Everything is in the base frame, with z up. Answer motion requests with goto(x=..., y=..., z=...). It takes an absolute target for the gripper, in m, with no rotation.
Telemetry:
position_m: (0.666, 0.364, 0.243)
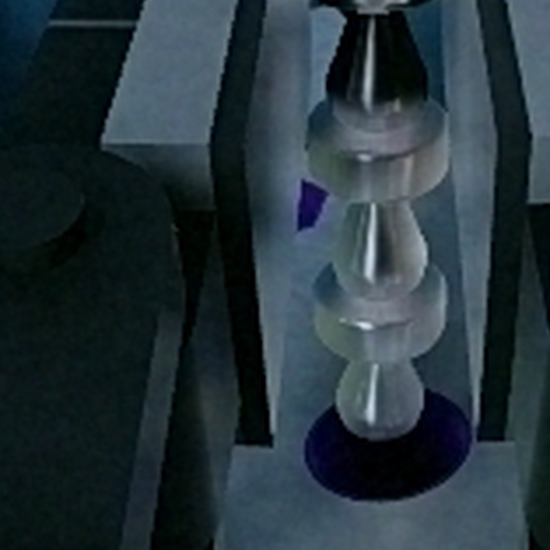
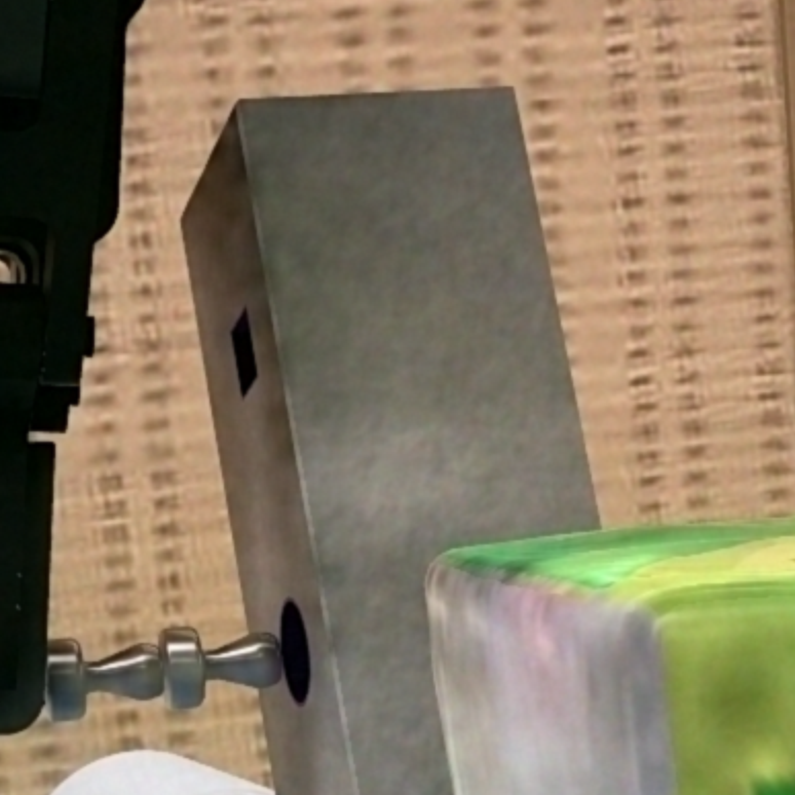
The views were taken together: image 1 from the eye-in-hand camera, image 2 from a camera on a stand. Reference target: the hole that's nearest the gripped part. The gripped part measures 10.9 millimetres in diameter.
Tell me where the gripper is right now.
(0.666, 0.364, 0.243)
